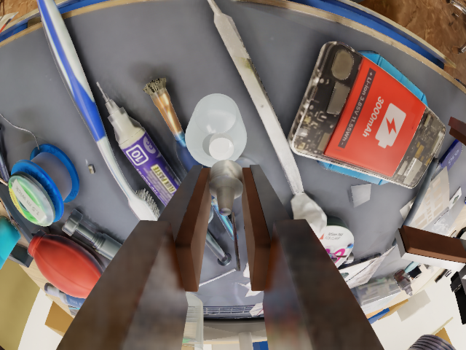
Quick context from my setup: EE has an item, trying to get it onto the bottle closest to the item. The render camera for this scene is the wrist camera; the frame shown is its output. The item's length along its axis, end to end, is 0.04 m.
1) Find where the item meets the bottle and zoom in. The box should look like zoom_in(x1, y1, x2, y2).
zoom_in(170, 100, 310, 240)
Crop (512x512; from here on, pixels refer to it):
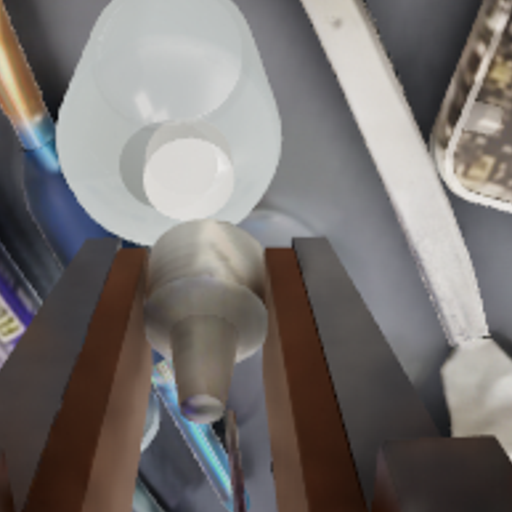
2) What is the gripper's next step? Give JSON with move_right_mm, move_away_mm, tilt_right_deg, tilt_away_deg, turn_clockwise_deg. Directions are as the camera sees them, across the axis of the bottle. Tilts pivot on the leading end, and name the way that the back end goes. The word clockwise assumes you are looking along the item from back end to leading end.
{"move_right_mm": -1.2, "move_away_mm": -9.1, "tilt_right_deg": 5, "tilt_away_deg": -9, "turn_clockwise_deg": 0}
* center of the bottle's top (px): [189, 180]
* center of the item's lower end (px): [207, 266]
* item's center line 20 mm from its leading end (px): [201, 411]
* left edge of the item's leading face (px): [148, 267]
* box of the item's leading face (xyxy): [148, 219, 266, 309]
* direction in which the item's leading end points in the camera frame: [0.01, -0.66, 0.75]
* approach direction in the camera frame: [-0.07, -0.53, 0.85]
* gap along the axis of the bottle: 2.6 mm
